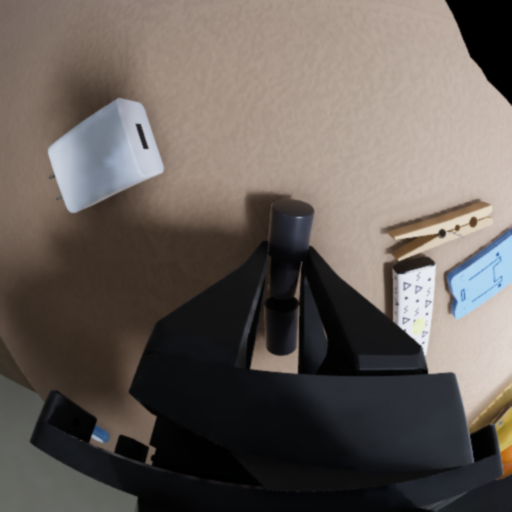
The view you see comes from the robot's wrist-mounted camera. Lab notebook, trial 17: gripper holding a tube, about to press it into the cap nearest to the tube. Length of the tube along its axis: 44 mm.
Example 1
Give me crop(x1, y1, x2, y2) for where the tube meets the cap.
crop(200, 190, 370, 360)
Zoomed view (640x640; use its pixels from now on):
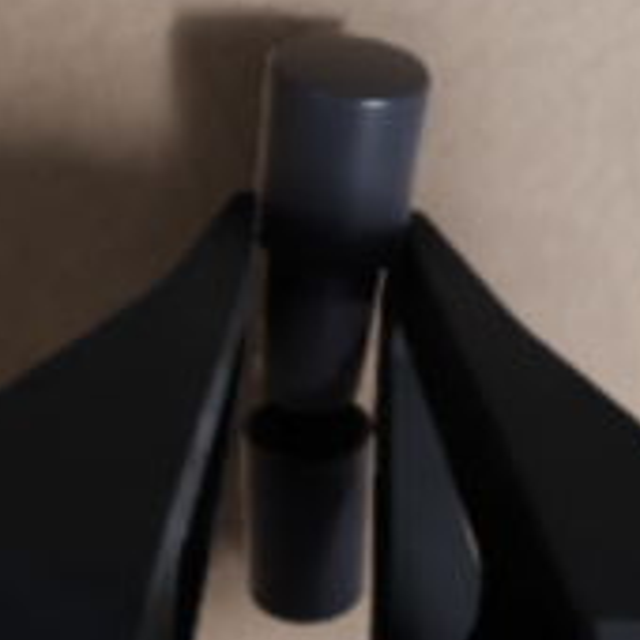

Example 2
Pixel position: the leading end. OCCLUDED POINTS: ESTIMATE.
(308, 377)

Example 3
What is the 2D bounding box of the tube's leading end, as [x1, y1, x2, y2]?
[256, 344, 361, 413]

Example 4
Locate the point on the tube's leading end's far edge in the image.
(309, 344)

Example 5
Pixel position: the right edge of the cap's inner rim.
(365, 424)

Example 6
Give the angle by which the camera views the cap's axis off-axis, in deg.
56°

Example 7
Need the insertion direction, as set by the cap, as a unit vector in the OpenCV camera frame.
[0.05, 0.92, 0.40]

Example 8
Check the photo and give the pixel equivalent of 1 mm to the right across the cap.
7.5

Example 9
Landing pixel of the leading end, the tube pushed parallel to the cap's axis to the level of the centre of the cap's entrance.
(308, 424)

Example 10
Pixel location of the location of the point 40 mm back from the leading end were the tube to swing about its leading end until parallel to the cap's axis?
(305, 71)

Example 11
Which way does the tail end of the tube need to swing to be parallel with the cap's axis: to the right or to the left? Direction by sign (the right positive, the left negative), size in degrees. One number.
-6

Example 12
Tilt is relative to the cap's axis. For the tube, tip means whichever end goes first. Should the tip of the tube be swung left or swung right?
It should be swung right.

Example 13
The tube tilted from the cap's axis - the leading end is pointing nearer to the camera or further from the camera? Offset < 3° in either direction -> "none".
Further

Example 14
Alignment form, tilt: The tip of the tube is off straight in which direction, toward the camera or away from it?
The tip is off straight by 10° away from the camera.
